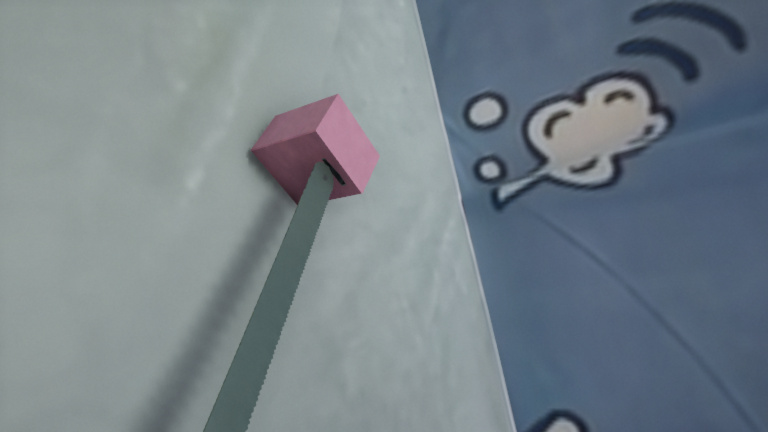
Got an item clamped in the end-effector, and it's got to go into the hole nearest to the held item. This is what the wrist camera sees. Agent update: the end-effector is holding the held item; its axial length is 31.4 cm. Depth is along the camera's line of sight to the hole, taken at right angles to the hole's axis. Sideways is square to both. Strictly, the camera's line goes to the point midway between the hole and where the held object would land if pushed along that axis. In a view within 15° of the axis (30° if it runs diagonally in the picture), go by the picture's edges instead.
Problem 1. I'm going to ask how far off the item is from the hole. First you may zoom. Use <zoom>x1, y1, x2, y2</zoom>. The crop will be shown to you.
<zoom>260, 130, 380, 250</zoom>
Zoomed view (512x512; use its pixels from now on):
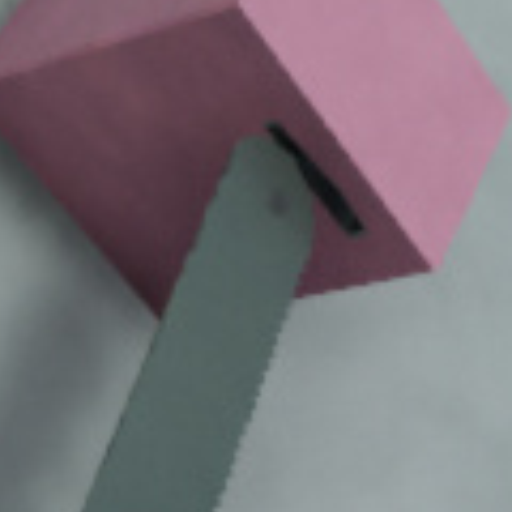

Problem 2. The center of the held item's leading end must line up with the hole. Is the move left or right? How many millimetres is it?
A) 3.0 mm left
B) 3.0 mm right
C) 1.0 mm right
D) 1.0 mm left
B

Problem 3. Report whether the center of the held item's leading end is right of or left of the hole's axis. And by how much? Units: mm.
3.0 mm left

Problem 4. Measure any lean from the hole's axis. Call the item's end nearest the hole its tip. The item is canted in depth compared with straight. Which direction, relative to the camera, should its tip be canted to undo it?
Toward the camera
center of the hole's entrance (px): [317, 179]
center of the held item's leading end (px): [290, 157]
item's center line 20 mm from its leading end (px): [229, 314]
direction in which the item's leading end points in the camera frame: [0.17, -0.70, 0.69]
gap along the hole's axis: 1.2 mm
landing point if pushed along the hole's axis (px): [295, 148]
